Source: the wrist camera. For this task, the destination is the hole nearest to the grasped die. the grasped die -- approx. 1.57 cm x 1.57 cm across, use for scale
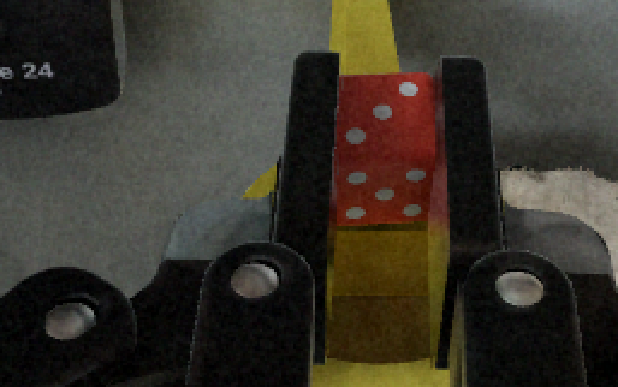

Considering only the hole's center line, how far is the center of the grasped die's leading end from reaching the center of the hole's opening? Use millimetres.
9.4 mm
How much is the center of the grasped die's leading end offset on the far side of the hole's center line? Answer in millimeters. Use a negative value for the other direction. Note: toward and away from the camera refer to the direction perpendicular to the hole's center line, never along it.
2.3
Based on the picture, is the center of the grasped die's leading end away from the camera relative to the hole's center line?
yes
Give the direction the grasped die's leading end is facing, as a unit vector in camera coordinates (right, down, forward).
[-0.05, 0.72, 0.69]
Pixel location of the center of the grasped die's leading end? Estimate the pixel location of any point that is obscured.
x=377, y=182
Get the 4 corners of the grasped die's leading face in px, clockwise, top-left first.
x=320, y=142, x=425, y=137, x=438, y=225, x=326, y=230
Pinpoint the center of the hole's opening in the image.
x=375, y=239
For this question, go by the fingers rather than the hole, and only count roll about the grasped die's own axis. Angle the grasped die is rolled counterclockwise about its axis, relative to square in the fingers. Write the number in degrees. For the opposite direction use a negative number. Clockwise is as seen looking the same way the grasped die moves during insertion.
6
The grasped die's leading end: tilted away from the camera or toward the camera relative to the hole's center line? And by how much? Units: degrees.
8 degrees away
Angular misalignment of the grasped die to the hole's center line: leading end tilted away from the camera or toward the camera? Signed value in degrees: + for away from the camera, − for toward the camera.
8
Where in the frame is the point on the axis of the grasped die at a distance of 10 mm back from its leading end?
x=380, y=138
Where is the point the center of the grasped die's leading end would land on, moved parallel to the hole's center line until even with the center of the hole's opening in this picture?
x=375, y=227
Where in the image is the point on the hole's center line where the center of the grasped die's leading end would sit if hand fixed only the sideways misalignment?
x=378, y=194
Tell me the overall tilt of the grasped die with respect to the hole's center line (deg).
8
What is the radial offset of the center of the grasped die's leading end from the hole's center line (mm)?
2.4
